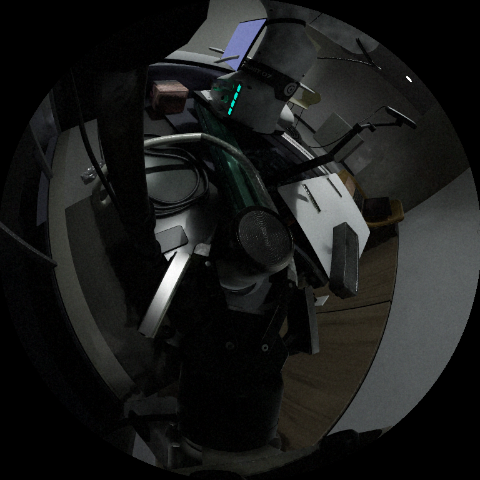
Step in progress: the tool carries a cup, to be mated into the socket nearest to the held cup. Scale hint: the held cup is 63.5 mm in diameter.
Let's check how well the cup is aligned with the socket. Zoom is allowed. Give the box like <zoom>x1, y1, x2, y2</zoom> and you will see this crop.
<zoom>160, 190, 280, 310</zoom>
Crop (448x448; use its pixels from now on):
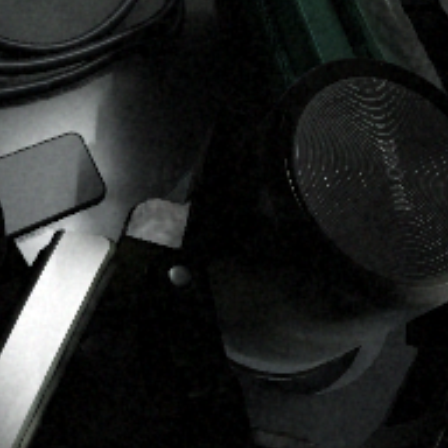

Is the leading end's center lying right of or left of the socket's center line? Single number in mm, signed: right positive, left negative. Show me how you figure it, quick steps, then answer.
Leading end at [273, 273], socket at [302, 292]
Gap along the axis ≈ 13.8 mm
Pushed straight in, it lands at [257, 284]
Its miss has a component of 45.4 px left
Scale that way ≈ 2.95 px/mm
Offset = 45.4 / 2.95 = 15.4 mm
Final answer: -15.4

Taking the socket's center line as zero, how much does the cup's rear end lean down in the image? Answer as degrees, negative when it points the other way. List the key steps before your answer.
Leading end at [273, 273]
50 mm back along its center line: [353, 207]
If it were straight, that would be at [352, 214]
The difference has a component of 7.1 px up in the image
At about 4.09 px/mm, that's 7.1 / 4.09 = 1.7 mm
Its rear end leans asin(1.7 / 50) = 2° that way, so its leading end points down in the image
Final answer: -2

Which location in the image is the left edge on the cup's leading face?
[167, 258]

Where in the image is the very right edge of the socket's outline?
[391, 301]

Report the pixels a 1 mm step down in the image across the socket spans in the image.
3.0

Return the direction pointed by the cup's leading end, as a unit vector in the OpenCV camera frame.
[-0.40, 0.41, 0.82]
